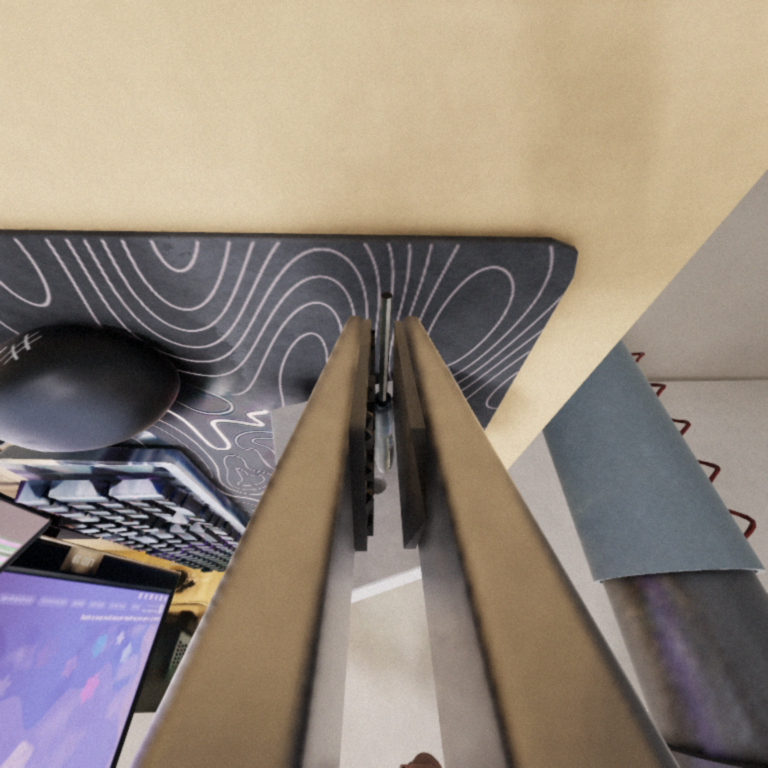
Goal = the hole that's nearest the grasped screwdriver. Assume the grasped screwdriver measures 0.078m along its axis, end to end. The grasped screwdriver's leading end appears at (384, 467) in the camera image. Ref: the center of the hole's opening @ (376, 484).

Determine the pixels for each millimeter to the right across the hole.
2.5

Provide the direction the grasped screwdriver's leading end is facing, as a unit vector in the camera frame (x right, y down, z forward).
[0.00, 0.61, 0.79]

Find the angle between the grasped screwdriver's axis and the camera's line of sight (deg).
23.2°

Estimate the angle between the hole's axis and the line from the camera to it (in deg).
19.2°

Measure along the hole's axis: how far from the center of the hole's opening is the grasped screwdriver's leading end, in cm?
0.97 cm

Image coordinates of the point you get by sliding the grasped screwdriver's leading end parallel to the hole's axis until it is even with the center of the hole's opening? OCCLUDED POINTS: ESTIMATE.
(384, 476)

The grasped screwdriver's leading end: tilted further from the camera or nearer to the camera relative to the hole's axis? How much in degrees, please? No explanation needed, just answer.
nearer, 1.3°

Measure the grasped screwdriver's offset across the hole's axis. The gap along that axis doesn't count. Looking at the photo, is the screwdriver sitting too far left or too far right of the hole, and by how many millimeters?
Too far right, 3.3 mm

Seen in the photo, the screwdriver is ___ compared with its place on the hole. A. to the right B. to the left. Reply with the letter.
A

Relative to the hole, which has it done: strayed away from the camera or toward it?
away
